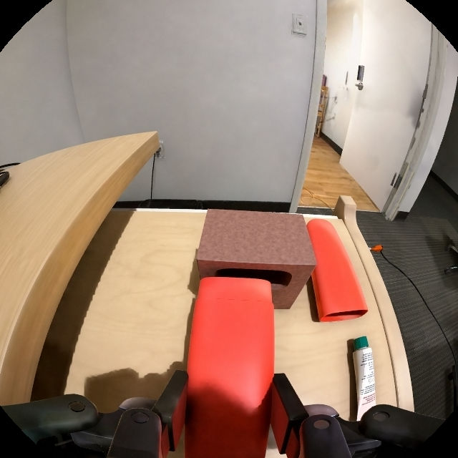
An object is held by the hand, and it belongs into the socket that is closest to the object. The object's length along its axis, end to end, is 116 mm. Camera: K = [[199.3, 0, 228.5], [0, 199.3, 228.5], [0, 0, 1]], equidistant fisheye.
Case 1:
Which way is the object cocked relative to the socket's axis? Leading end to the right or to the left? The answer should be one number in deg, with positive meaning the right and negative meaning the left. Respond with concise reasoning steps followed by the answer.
Leading end at x=235, y=285
50 mm back along its center line: x=230, y=373
If it were straight, that would be at x=229, y=372
The difference has a component of 0.4 px to the right
At about 2.13 px/mm, that's 0.4 / 2.13 = 0.2 mm
Its tail end leans asin(0.2 / 50) = 0° that way
=> 0

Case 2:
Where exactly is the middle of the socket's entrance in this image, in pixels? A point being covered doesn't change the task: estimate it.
x=253, y=280

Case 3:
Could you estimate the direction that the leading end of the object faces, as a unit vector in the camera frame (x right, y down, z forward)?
[0.06, -0.71, 0.70]

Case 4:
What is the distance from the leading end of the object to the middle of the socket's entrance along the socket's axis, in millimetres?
3.9 mm

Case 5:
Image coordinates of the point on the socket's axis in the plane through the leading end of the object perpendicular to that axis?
x=253, y=285

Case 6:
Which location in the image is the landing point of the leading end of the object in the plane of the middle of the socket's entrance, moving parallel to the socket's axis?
x=235, y=279

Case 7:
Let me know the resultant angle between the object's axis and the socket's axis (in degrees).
2°
